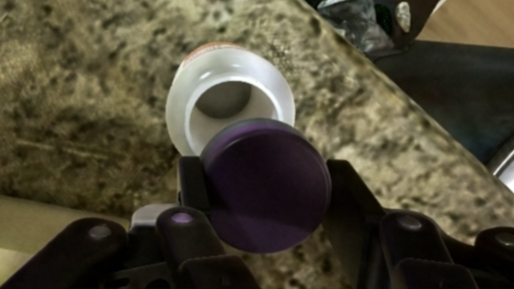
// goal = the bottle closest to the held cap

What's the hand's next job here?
Tilt the held cap's tail end 4 deg to the left and 5 deg toward the top of the picture, pivoting on its leading end. Move the held cap 6.3 mm to the left and 13.3 mm toward the top of the picture. Then push it straight on.
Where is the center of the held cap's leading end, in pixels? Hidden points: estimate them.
(257, 177)
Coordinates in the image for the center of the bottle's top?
(233, 124)
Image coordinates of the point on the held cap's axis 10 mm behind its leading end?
(263, 190)
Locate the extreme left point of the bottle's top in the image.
(184, 124)
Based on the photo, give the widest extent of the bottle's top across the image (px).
99
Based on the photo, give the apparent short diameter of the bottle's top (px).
96
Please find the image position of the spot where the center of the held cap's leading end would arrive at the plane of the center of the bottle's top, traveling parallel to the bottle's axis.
(251, 162)
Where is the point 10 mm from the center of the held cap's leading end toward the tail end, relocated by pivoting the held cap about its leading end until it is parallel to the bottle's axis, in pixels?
(260, 187)
